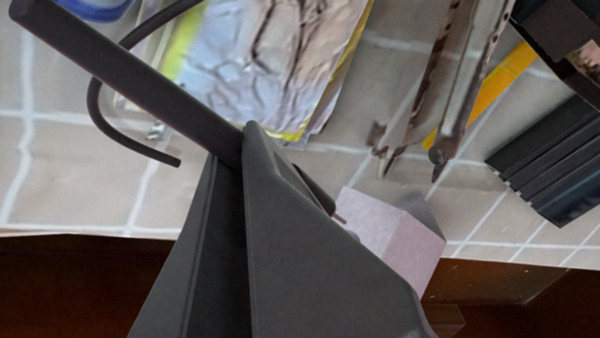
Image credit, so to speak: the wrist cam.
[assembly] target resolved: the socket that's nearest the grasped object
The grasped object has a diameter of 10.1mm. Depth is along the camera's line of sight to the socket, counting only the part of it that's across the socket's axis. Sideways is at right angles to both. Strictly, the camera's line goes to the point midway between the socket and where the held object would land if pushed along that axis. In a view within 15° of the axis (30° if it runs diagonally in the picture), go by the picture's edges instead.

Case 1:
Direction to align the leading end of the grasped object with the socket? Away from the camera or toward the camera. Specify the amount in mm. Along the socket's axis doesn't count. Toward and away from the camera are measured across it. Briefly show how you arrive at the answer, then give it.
Leading end at (346, 223), socket at (345, 246)
Gap along the axis ≈ 17.9 mm
Pushed straight in, it lands at (369, 236)
Its miss has a component of 17.4 px toward the camera
Scale that way ≈ 2.78 px/mm
Offset = 17.4 / 2.78 = 6.3 mm
Answer: 6.3 mm away
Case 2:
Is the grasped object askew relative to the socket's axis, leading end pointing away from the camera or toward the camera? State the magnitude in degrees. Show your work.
Leading end at (346, 223)
50 mm back along its center line: (252, 159)
If it were straight, that would be at (256, 172)
The difference has a component of 10.2 px away from the camera
At about 3.42 px/mm, that's 10.2 / 3.42 = 3.0 mm
Its tail end leans asin(3.0 / 50) = 3° that way, so its leading end points toward the camera
Answer: 3° toward
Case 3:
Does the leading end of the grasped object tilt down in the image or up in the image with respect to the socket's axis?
Down
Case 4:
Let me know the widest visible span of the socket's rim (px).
34
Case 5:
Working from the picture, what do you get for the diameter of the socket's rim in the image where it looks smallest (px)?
31
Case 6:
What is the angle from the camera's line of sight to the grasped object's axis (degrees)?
32
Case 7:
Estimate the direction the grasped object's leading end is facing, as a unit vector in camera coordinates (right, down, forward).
[0.50, 0.37, 0.78]
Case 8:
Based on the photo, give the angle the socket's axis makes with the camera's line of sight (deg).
27
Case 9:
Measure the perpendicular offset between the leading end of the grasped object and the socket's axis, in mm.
9.1
